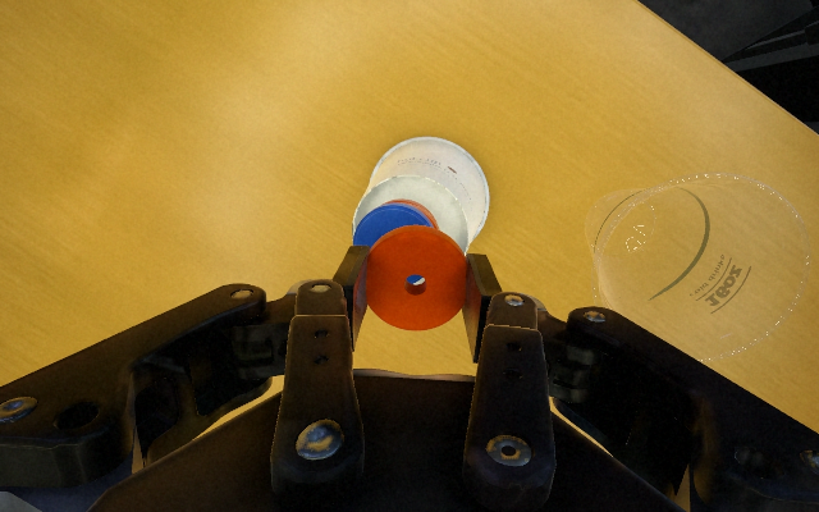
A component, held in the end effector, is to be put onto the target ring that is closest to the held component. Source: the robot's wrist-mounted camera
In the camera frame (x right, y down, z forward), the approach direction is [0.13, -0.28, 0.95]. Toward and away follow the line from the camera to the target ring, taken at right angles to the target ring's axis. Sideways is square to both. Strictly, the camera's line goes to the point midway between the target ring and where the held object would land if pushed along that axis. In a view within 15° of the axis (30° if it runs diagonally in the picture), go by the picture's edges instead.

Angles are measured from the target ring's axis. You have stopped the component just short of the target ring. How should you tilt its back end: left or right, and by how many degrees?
Left, 7°
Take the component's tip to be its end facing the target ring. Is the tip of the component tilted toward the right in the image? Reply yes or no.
no
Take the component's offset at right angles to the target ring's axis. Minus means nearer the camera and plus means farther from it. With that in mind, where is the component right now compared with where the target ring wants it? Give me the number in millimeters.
-6.0 mm
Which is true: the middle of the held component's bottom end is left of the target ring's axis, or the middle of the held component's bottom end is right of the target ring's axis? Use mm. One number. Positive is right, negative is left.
12.2
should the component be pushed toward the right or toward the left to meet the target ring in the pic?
toward the left
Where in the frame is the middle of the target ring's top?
(393, 248)
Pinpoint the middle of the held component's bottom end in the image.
(415, 273)
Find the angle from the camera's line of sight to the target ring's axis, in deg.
18 deg
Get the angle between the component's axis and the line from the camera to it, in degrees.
24 deg
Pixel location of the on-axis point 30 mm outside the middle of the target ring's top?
(380, 269)
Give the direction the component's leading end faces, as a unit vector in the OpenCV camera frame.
[0.03, -0.36, 0.93]
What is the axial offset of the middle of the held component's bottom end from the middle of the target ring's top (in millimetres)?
33.9 mm
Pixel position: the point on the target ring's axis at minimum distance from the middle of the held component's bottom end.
(378, 273)
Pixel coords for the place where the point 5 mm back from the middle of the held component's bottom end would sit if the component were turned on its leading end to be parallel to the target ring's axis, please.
(414, 278)
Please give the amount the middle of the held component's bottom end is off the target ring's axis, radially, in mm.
13.6 mm
